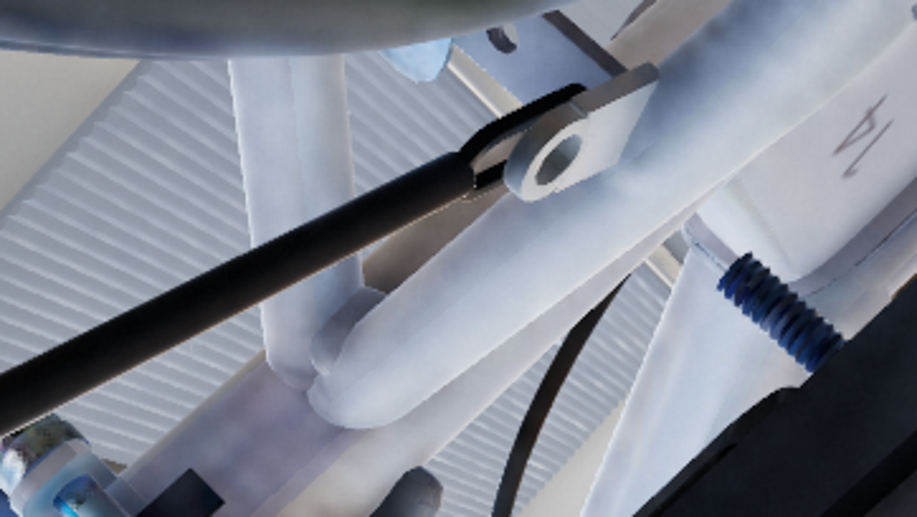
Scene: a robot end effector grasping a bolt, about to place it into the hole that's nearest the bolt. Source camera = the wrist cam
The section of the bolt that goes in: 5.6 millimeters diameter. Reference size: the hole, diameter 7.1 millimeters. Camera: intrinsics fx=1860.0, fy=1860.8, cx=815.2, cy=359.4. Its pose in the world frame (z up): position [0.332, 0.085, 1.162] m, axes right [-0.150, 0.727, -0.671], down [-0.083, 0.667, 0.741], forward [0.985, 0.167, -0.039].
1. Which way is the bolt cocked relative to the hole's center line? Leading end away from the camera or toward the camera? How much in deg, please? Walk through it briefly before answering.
If it were straight, the bolt would be seen about 75° from end-on
It's seen about 76° from end-on
Its tail end leans 76 - 75 = 1° away from the camera, so its leading end points toward the camera
Answer: Toward, 1°
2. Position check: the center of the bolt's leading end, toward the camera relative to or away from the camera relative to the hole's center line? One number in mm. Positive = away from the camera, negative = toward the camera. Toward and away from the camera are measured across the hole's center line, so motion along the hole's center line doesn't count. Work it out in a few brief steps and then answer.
Leading end at (734, 271), hole at (558, 160)
Gap along the axis ≈ 25.8 mm
Pushed straight in, it lands at (566, 117)
Its miss has a component of 23.1 px toward the camera
Scale that way ≈ 3.4 px/mm
Offset = 23.1 / 3.4 = 6.8 mm
Answer: -6.8
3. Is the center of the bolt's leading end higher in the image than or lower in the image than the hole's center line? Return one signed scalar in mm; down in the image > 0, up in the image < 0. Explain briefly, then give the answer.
Leading end at (734, 271), hole at (558, 160)
Gap along the axis ≈ 25.8 mm
Pushed straight in, it lands at (566, 117)
Its miss has a component of 36.8 px up in the image
Scale that way ≈ 8.99 px/mm
Offset = 36.8 / 8.99 = 4.1 mm
Answer: -4.1
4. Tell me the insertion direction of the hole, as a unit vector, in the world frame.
[0.36, -0.93, -0.02]
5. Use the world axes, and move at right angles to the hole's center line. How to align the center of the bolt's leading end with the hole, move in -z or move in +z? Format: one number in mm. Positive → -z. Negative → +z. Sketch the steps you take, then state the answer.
Move down in the image ≈ 4.1 mm, along [0.04, -0.01, 1.00]
Move away from the camera ≈ 6.8 mm, along [0.93, 0.36, -0.03]
z: 4.1 × 1.0 + 6.8 × -0.03 = 3.9 mm
Answer: -3.9
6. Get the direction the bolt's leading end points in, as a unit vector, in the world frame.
[0.34, -0.94, -0.01]
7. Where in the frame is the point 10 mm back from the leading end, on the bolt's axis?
(802, 333)
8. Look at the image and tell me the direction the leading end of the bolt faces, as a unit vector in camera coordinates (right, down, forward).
[-0.73, -0.66, 0.18]
